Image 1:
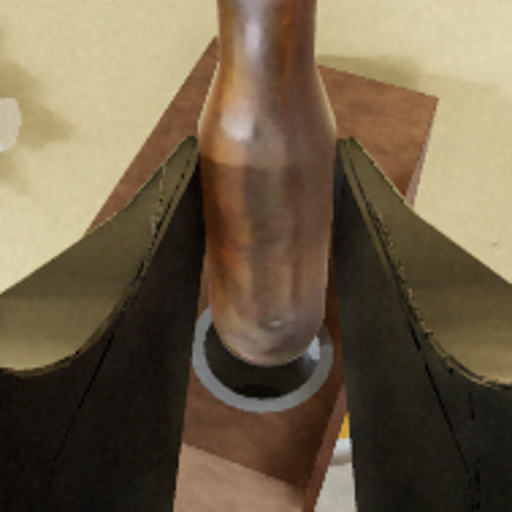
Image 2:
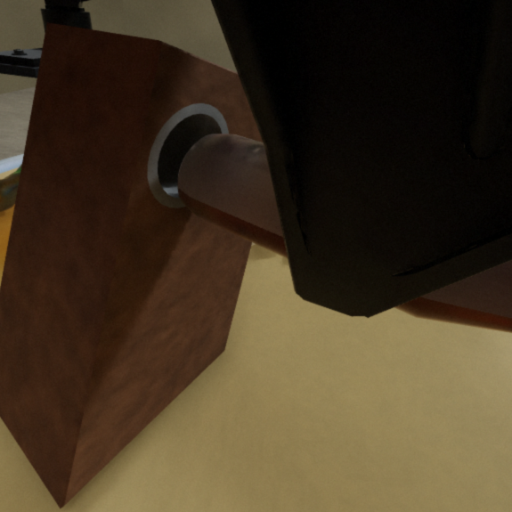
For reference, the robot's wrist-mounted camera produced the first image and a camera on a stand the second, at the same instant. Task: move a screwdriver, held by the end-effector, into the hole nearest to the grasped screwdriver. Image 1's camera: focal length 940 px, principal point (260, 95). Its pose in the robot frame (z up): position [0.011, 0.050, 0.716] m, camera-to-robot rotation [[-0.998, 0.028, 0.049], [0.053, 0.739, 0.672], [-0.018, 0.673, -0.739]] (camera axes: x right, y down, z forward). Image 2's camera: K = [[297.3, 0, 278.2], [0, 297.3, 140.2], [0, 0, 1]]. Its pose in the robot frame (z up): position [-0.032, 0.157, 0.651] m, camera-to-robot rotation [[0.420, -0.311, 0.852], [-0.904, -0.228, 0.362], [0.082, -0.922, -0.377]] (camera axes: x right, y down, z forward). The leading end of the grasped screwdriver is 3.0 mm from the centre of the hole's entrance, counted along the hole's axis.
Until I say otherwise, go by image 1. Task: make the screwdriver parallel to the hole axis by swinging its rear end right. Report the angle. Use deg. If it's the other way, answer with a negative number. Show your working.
Leading end at (267, 327)
50 mm back along its center line: (267, 132)
If it were straight, that would be at (285, 135)
The difference has a component of 17.9 px left
At about 6.67 px/mm, that's 17.9 / 6.67 = 2.7 mm
Its rear end leans asin(2.7 / 50) = 3° that way, so its leading end points right
=> 3
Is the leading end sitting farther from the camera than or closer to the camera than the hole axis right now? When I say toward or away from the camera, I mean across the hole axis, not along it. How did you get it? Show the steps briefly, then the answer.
Image 1: leading end at (267, 327), hole at (261, 346)
Image 2: leading end at (200, 169), hole at (194, 156)
Let g be the gap along the axis, d the offset away from image 1's camera, and s the offset to the right in image 1
s ≈ 0.7 mm
In image 1 it looks 3.5 mm out along the axis: 0.54 g + 0.84 d = 3.5
In image 2 it looks 2.3 mm across the axis (down is positive): 0.86 d + 0.51 s = 2.3
Solving: g = 3.0 mm, d = 2.3 mm
=> farther
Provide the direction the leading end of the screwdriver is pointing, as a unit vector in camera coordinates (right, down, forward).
[0.01, 0.75, 0.67]
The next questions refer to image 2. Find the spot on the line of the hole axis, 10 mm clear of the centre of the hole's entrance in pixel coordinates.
(225, 168)
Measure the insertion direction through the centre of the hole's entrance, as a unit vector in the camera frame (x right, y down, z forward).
[-0.86, -0.26, 0.45]
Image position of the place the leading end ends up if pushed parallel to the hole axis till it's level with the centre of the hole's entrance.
(191, 165)
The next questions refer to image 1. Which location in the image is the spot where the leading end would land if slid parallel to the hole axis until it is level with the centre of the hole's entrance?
(266, 336)
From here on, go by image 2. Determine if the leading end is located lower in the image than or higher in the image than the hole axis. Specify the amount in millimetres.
2.3 mm lower
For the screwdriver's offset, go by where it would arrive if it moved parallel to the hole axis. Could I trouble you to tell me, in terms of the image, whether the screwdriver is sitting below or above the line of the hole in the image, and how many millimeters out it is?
Below, 2.3 mm
